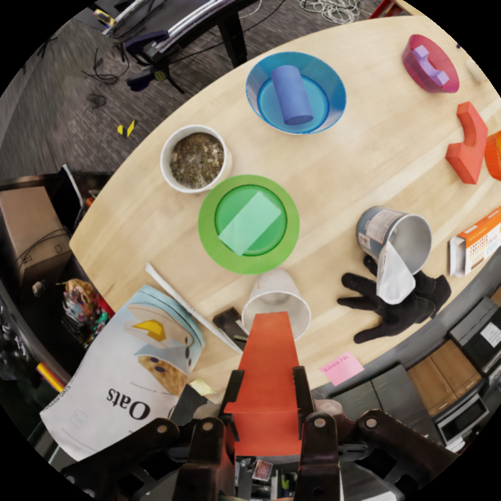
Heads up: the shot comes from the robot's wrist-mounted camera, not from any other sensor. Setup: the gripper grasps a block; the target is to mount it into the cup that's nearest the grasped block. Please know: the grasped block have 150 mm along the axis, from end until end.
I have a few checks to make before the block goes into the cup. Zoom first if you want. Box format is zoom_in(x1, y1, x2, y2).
zoom_in(190, 260, 390, 460)
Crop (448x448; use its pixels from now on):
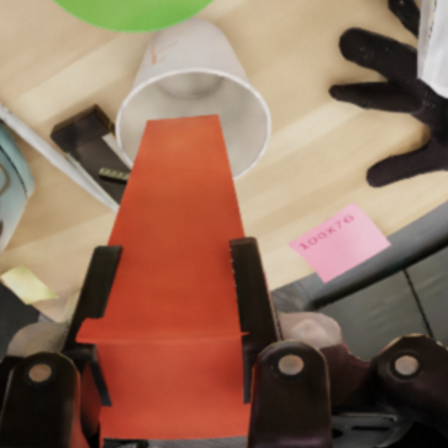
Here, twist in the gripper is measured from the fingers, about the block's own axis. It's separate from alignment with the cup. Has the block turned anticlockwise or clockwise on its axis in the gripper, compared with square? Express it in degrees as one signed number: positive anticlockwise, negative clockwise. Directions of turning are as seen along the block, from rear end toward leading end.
-1
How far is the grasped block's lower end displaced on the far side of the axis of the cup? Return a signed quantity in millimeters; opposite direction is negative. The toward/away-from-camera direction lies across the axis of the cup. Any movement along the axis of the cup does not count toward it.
5.2
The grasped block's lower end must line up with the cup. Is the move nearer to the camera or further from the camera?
nearer
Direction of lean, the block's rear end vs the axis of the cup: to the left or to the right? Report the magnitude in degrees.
left, 1°
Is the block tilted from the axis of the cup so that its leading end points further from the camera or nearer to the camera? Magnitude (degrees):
further, 18°
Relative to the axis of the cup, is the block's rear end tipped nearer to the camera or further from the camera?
nearer
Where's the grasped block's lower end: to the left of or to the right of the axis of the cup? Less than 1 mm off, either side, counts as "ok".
left
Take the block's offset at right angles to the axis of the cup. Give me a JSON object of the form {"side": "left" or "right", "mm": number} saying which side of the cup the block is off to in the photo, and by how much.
{"side": "left", "mm": 4.2}
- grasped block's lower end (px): [185, 151]
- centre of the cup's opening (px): [193, 136]
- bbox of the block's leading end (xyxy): [146, 113, 223, 186]
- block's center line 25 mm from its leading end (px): [185, 171]
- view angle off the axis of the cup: 37°
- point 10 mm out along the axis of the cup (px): [194, 148]
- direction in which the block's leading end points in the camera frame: [0.11, 0.01, 0.99]
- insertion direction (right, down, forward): [0.08, -0.30, 0.95]
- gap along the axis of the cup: 5.8 mm
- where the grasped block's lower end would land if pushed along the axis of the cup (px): [185, 144]
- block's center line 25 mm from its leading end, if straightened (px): [186, 185]
